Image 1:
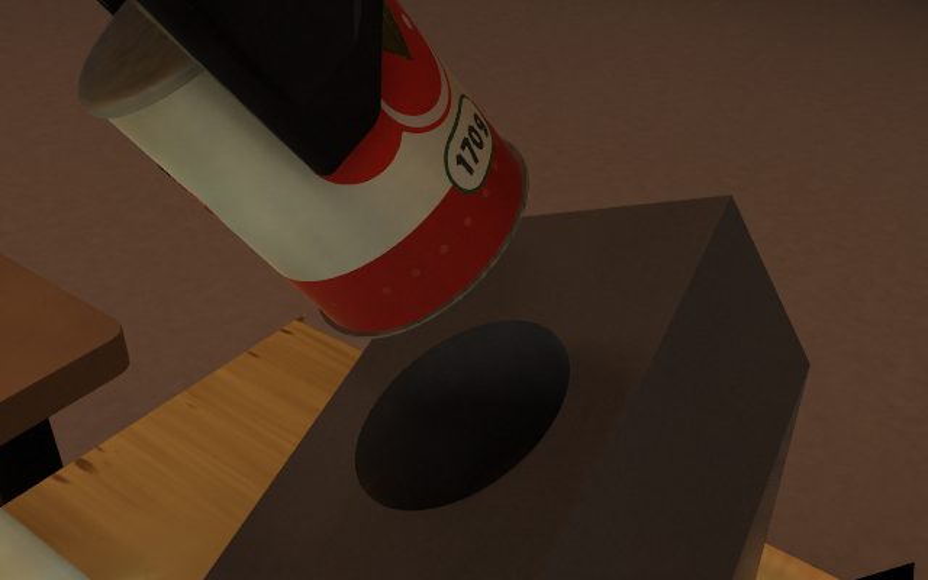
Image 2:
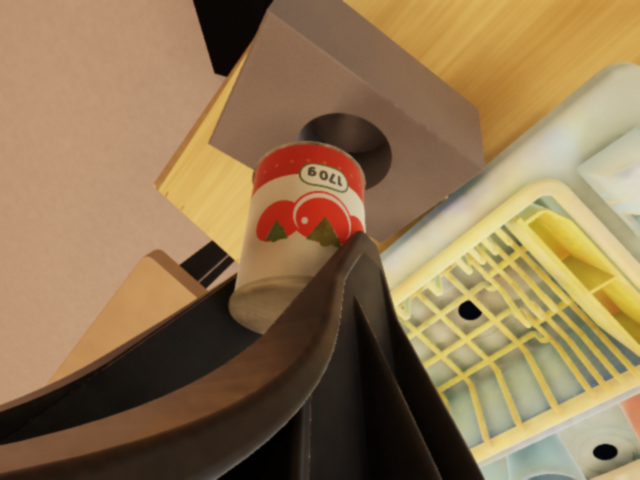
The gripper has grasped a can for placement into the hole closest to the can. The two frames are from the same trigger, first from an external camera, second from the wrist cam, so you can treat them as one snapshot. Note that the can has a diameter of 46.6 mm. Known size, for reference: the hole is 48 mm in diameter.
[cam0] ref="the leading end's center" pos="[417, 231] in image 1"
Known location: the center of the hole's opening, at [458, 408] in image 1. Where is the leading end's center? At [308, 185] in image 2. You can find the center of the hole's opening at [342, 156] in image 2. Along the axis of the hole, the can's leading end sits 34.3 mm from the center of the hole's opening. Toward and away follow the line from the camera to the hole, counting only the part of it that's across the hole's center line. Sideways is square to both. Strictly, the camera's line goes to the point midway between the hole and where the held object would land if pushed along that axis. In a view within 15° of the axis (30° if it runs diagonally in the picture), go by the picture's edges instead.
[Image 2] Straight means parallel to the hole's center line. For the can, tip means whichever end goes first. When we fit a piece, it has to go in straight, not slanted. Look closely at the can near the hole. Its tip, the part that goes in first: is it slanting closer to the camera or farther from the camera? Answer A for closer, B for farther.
A

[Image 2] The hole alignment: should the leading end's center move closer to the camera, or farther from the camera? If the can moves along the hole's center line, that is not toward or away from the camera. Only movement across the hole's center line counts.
Farther

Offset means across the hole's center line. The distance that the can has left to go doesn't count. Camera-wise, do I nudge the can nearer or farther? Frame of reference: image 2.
farther

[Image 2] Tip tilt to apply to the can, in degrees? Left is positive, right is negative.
-10°

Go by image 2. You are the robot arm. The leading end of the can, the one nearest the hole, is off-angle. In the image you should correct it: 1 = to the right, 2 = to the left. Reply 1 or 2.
1

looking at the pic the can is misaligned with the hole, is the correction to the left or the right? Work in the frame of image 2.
to the right

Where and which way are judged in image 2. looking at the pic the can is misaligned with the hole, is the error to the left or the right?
to the left
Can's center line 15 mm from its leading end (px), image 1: [368, 178]
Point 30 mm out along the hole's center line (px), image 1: [376, 300]
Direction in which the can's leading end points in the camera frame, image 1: [0.54, 0.57, 0.62]
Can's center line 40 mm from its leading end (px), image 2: [303, 269]
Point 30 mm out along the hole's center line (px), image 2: [331, 199]
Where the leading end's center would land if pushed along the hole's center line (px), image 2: [324, 136]
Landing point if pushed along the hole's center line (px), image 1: [505, 358]

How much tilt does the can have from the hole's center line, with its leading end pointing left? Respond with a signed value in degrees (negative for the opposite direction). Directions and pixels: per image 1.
-7
